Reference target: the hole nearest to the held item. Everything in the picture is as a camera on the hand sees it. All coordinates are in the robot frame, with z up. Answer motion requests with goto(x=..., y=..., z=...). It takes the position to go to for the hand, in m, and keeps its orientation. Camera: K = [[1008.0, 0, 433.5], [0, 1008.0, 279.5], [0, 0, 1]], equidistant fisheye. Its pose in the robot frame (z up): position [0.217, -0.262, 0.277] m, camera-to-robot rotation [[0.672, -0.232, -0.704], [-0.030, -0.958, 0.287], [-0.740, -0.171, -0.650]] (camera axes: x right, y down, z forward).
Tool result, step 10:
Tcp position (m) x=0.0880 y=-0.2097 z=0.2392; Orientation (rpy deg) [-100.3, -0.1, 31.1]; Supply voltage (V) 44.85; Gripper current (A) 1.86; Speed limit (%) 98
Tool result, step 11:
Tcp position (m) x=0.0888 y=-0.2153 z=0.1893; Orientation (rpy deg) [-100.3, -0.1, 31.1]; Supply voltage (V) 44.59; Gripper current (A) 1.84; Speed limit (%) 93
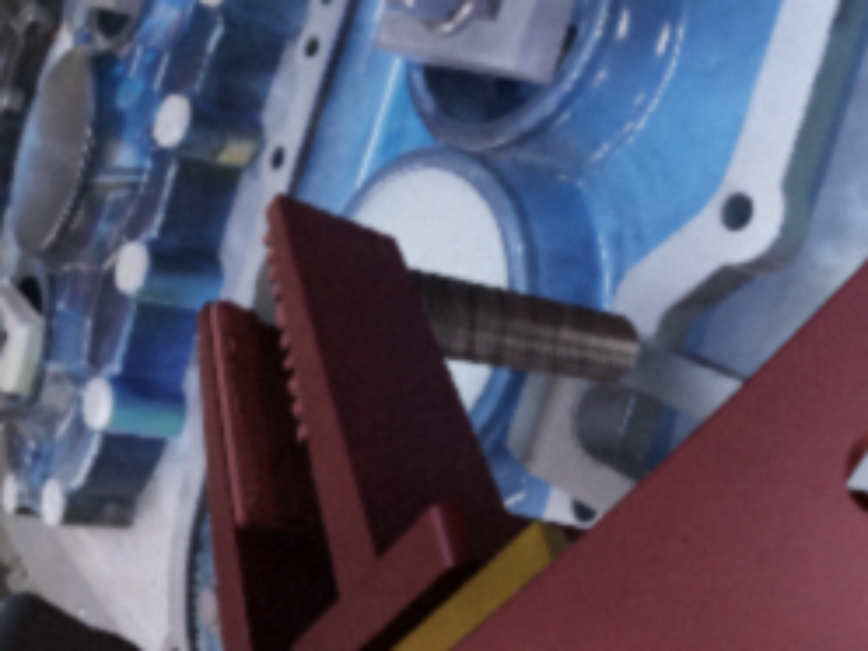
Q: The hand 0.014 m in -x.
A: goto(x=0.0748, y=-0.2153, z=0.1893)
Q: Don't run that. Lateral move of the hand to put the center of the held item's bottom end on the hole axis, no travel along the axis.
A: goto(x=0.0895, y=-0.2358, z=0.1893)
